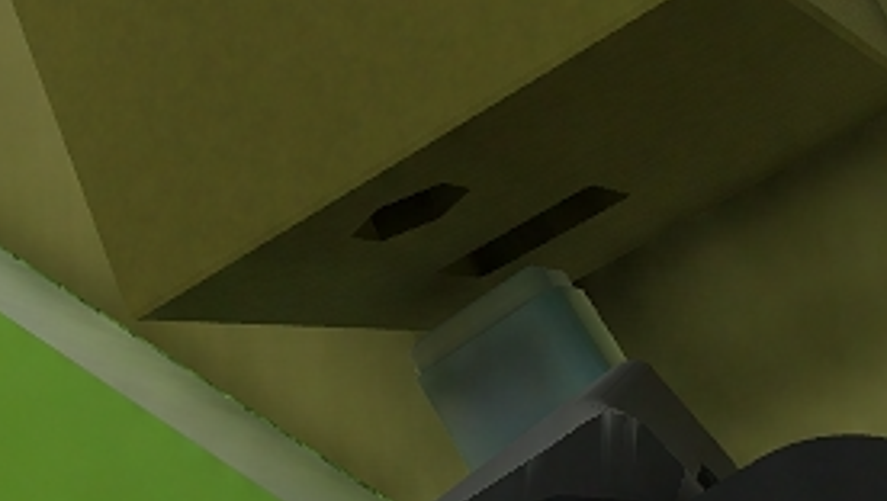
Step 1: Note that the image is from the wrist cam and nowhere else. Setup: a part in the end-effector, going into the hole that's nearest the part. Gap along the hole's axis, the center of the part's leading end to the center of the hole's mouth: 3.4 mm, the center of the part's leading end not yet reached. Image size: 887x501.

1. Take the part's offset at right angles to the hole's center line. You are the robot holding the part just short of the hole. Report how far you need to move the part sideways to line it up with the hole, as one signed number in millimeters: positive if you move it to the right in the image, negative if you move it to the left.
+7 mm
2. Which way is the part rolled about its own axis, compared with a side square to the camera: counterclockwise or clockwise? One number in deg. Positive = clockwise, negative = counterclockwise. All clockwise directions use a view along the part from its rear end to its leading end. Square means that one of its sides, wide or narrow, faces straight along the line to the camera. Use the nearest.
-14
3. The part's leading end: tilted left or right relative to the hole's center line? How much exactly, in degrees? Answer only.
7° left
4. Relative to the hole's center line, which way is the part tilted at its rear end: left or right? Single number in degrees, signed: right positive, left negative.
+7
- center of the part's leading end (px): x=483, y=306
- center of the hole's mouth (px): x=533, y=233
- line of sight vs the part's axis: 78°
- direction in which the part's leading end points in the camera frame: [-0.48, -0.82, 0.32]
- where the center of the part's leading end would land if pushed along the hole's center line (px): x=469, y=274
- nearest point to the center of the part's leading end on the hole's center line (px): x=548, y=266
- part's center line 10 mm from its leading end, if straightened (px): x=527, y=405
